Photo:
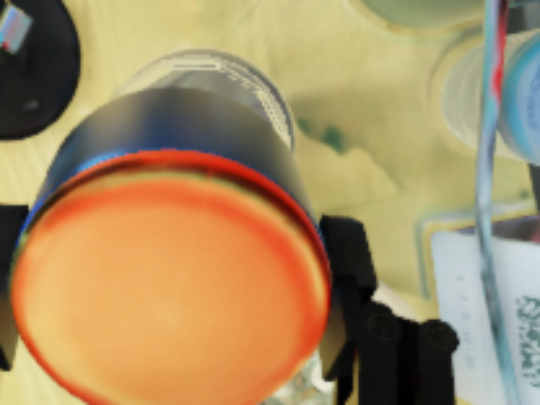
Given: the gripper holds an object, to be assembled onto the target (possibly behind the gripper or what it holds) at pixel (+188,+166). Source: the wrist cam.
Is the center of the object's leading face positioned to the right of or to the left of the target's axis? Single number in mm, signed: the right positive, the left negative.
-1
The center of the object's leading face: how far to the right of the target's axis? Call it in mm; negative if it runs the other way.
-1
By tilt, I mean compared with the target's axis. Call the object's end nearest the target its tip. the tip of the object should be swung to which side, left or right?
right
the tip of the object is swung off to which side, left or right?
left
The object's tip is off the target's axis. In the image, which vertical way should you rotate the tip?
Down
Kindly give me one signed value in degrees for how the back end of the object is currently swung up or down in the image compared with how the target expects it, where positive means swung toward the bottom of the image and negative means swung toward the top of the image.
+15°
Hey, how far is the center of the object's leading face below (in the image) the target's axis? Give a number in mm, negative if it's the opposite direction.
9
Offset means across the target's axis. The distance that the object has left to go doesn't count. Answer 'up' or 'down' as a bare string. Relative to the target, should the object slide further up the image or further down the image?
up
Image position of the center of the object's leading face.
(175, 214)
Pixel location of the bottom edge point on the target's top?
(188, 264)
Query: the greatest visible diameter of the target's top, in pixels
206 px
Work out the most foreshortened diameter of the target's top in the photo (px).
199 px
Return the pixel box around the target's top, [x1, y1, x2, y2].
[88, 59, 290, 262]
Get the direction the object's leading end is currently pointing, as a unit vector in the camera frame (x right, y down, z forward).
[-0.01, -0.51, 0.86]
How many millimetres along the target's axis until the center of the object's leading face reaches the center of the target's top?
Unclear when looking along the axis: probably 6 to 24 mm. A side view would settle it.
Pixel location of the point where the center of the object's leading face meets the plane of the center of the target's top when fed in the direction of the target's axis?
(183, 198)
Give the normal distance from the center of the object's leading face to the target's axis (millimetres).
9 mm
